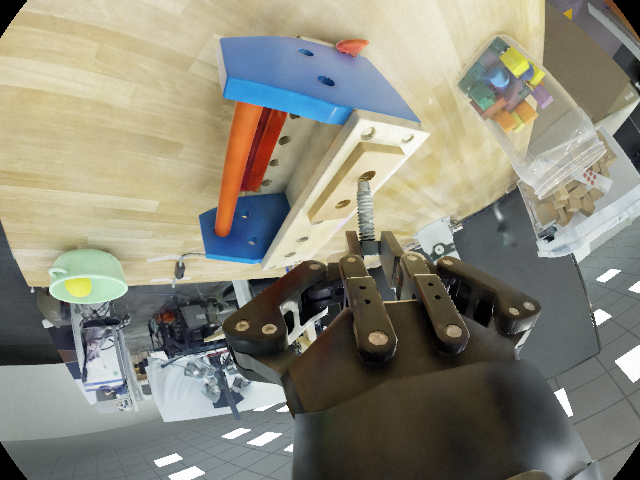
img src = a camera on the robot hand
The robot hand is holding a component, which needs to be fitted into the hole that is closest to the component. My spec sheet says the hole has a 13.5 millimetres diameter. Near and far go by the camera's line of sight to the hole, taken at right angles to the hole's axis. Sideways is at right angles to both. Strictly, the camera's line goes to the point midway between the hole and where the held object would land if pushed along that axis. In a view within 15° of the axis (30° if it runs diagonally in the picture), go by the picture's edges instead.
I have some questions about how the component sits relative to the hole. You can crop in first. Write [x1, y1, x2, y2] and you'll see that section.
[330, 150, 430, 250]
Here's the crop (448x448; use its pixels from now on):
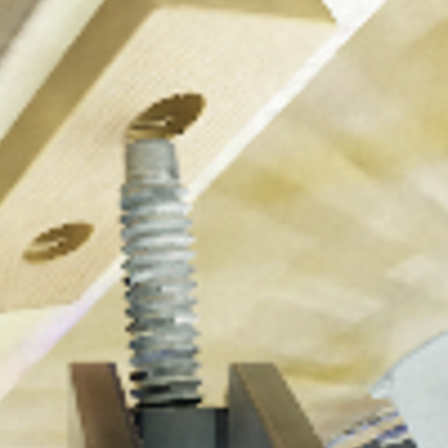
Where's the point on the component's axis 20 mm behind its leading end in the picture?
(159, 270)
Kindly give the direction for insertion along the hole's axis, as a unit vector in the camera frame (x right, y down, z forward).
[-0.34, -0.89, 0.31]
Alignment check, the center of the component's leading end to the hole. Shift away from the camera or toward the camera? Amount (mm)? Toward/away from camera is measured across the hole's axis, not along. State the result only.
2.4 mm away
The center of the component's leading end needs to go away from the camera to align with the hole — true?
Yes
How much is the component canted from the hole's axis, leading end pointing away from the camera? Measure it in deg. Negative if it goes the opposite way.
-6
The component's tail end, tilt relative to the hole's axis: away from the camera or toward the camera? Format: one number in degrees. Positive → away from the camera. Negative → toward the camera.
6
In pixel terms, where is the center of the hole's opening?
(167, 119)
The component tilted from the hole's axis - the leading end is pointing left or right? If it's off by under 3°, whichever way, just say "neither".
Right
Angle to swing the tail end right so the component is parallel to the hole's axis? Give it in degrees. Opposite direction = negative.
21
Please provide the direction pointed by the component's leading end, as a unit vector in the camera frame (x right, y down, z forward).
[-0.04, -0.99, 0.10]
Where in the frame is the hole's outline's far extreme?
(176, 136)
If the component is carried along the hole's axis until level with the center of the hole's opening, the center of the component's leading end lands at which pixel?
(139, 125)
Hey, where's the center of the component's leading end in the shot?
(149, 144)
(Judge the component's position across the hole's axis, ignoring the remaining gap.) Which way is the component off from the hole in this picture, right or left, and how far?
Left, 4.5 mm
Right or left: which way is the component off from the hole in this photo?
It's off to the left.
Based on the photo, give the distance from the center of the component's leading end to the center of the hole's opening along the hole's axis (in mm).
3.8
